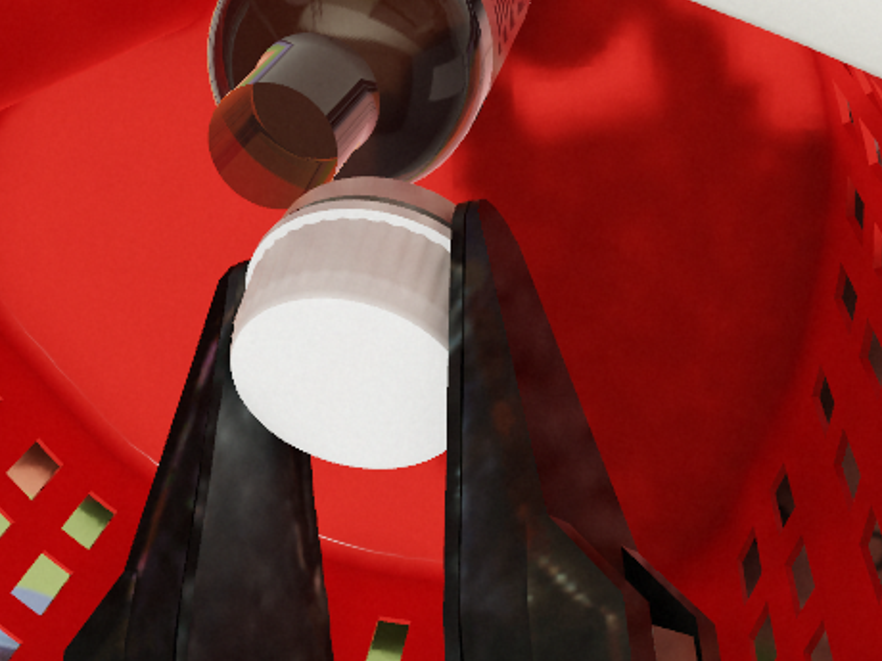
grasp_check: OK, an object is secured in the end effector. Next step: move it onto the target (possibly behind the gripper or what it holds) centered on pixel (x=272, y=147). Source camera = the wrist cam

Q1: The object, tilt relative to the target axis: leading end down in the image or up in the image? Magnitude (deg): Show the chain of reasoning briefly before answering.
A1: Leading end at (386, 267)
10 mm back along its center line: (362, 344)
If it were straight, that would be at (358, 322)
The difference has a component of 23.9 px down in the image
At about 10.14 px/mm, that's 23.9 / 10.14 = 2.4 mm
Its back end leans asin(2.4 / 10) = 14° that way, so its leading end points up in the image
=> up, 14°
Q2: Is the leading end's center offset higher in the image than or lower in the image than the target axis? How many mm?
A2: lower, 3.3 mm
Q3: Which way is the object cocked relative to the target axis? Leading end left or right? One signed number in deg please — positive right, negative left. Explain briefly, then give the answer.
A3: Leading end at (386, 267)
10 mm back along its center line: (362, 344)
If it were straight, that would be at (358, 322)
The difference has a component of 2.8 px right
At about 11.61 px/mm, that's 2.8 / 11.61 = 0.2 mm
Its back end leans asin(0.2 / 10) = 1° that way, so its leading end points left
=> -1
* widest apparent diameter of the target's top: 138 px
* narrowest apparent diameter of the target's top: 118 px
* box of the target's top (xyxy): [207, 82, 338, 209]
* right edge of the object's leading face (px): (503, 280)
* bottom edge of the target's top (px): (274, 209)
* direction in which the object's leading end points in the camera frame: [0.23, -0.64, 0.73]
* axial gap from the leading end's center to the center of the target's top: 16.7 mm
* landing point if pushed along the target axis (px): (423, 193)
